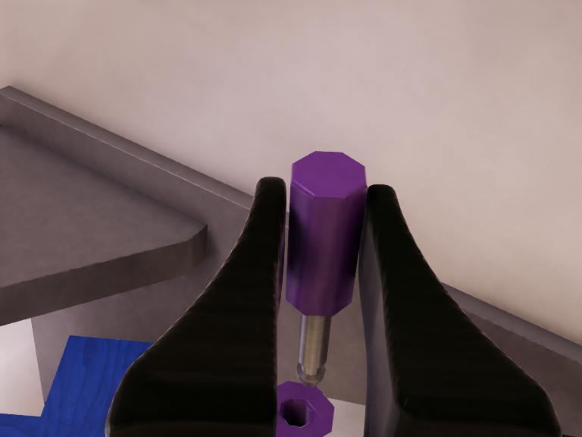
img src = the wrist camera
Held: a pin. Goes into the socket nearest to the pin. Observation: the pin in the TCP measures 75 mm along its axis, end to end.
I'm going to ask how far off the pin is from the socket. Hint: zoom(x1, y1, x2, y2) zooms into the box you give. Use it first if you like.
zoom(210, 267, 380, 437)
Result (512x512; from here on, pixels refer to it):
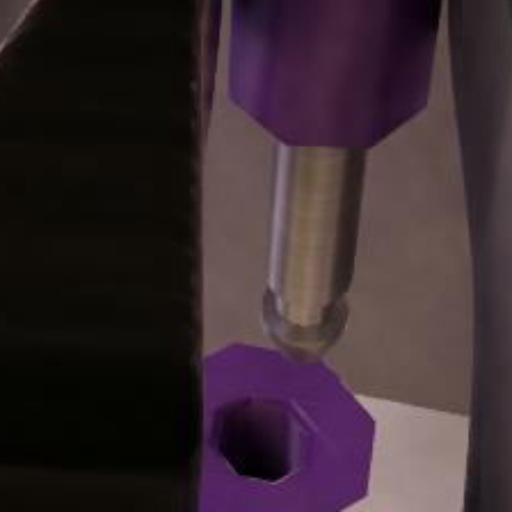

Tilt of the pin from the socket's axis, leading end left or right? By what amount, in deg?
3.4° right

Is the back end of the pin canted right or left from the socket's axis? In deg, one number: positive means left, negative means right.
3.4

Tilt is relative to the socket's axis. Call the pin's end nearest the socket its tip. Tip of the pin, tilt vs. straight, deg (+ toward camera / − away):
-6.6°

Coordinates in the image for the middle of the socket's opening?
(263, 438)

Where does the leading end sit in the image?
(301, 346)

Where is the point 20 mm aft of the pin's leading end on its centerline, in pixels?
(314, 213)

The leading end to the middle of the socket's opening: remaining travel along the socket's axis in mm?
14.0 mm

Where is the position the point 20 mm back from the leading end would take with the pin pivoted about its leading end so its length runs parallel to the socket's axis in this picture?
(330, 195)

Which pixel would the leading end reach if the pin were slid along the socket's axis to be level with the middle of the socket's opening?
(283, 441)
